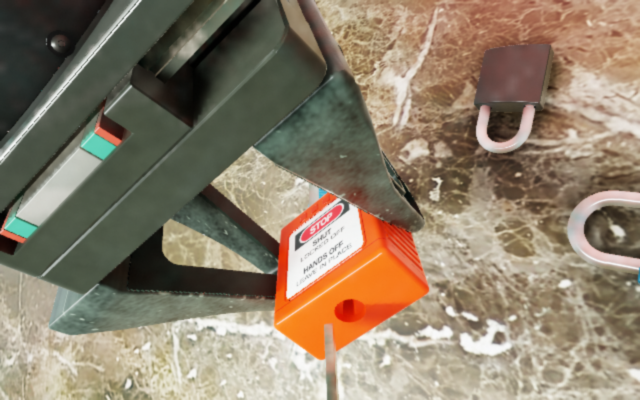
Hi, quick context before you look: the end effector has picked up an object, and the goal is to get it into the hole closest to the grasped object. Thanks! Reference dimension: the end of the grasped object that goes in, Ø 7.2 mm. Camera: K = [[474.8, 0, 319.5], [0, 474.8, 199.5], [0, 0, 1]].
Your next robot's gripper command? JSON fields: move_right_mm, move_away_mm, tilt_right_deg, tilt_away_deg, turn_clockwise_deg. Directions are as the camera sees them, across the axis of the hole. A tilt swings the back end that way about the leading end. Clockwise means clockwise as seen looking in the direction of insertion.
{"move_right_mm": 5.7, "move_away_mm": 0.4, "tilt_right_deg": 0, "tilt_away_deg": 4, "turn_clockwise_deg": 0}
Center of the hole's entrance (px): (350, 310)
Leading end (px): (329, 327)
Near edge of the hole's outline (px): (349, 299)
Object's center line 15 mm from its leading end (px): (331, 373)
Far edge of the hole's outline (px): (351, 322)
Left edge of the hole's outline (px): (334, 312)
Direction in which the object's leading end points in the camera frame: [-0.02, -0.46, 0.89]
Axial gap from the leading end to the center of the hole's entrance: 5.4 mm
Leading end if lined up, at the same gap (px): (351, 326)
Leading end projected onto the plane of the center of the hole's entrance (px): (328, 311)
